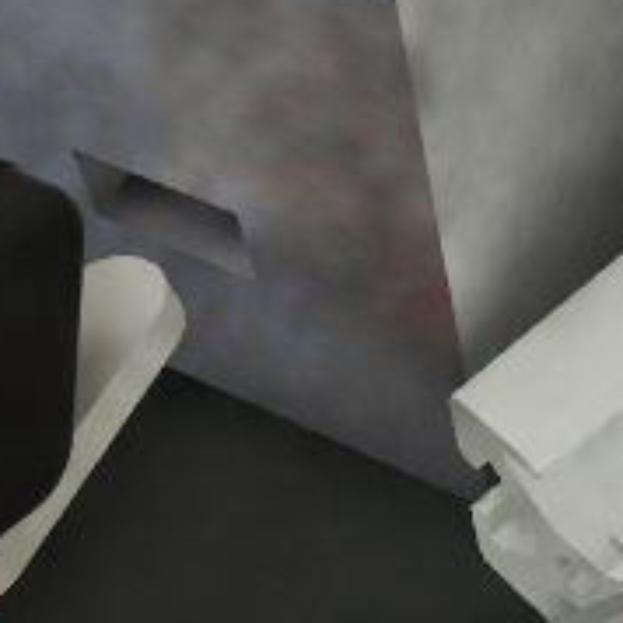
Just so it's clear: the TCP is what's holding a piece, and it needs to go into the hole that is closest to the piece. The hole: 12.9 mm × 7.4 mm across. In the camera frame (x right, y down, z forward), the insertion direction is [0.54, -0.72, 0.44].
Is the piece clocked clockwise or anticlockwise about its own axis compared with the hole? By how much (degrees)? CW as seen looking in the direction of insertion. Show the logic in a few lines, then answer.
Across its leading end, its midline runs from (107, 265) to (187, 282)
Matched to the hole, that would run from (103, 256) to (191, 290)
So it's rolled about 15° anticlockwise
Answer: anticlockwise, 15°

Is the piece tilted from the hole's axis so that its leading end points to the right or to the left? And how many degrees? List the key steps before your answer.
Leading end at (147, 273)
10 mm back along its center line: (61, 393)
If it were straight, that would be at (58, 395)
The difference has a component of 1.3 px to the right
At about 16.36 px/mm, that's 1.3 / 16.36 = 0.1 mm
Its back end leans asin(0.1 / 10) = 1° that way, so its leading end points to the left
Answer: left, 1°

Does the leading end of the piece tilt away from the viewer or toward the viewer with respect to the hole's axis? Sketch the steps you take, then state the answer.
Leading end at (147, 273)
10 mm back along its center line: (61, 393)
If it were straight, that would be at (58, 395)
The difference has a component of 2.7 px toward the viewer
At about 5.48 px/mm, that's 2.7 / 5.48 = 0.5 mm
Its back end leans asin(0.5 / 10) = 3° that way, so its leading end points away from the viewer
Answer: away
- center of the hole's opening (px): (163, 214)
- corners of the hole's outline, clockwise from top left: (70, 147), (236, 214), (257, 281), (96, 215)
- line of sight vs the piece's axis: 64°
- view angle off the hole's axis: 65°
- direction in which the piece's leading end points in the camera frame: [0.52, -0.71, 0.49]
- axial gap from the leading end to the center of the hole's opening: 4.7 mm
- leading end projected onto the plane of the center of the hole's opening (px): (187, 218)
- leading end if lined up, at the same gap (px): (123, 269)
